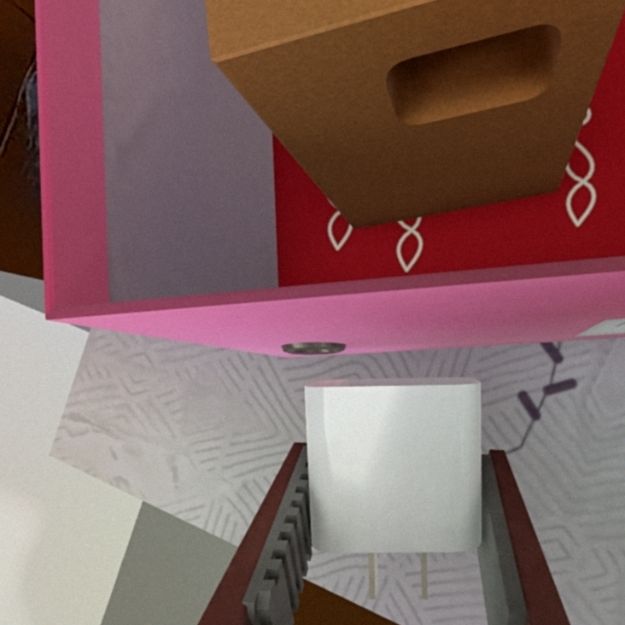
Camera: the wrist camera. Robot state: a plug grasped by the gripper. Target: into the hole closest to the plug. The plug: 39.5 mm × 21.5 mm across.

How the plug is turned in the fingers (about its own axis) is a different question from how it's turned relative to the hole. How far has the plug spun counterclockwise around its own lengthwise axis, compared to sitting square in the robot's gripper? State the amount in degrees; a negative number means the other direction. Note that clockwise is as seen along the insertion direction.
1
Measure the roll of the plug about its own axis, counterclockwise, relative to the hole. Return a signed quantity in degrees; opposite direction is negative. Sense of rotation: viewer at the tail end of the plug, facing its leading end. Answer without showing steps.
-9
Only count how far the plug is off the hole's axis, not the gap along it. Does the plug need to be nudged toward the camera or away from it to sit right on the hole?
Away from it
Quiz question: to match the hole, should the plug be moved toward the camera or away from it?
Away from it
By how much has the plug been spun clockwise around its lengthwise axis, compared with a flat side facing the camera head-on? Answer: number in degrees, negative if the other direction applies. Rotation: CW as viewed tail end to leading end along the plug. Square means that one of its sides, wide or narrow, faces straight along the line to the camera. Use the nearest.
-4
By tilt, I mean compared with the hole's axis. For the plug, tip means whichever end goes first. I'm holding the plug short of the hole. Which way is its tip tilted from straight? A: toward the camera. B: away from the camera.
A
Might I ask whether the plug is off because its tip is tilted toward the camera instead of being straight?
Yes
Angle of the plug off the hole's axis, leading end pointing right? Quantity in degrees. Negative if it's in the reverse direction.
5
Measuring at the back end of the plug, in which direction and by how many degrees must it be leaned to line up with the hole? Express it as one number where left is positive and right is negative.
-5°
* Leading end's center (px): [394, 381]
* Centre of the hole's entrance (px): [471, 81]
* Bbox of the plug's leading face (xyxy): [297, 376, 485, 387]
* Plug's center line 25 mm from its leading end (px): [396, 484]
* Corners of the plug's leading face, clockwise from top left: [297, 387], [322, 379], [472, 376], [485, 384]
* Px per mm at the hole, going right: 4.2
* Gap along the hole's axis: 71.0 mm
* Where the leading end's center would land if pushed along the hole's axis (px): [363, 88]
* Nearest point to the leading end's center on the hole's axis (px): [503, 370]
